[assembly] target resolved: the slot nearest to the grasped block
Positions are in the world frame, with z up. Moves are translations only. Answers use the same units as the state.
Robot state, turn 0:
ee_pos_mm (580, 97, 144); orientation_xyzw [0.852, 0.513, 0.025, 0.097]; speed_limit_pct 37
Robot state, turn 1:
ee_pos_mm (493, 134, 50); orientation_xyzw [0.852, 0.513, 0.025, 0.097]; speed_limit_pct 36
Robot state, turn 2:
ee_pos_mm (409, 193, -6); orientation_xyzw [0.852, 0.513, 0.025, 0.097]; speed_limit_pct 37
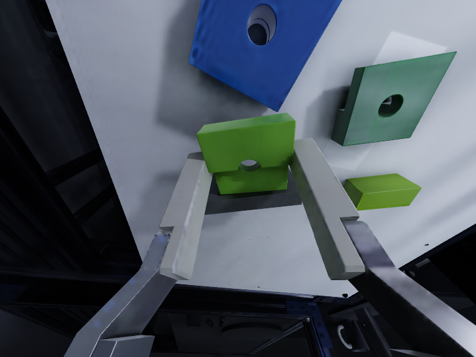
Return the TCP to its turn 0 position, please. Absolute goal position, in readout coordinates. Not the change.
(580, 97, 144)
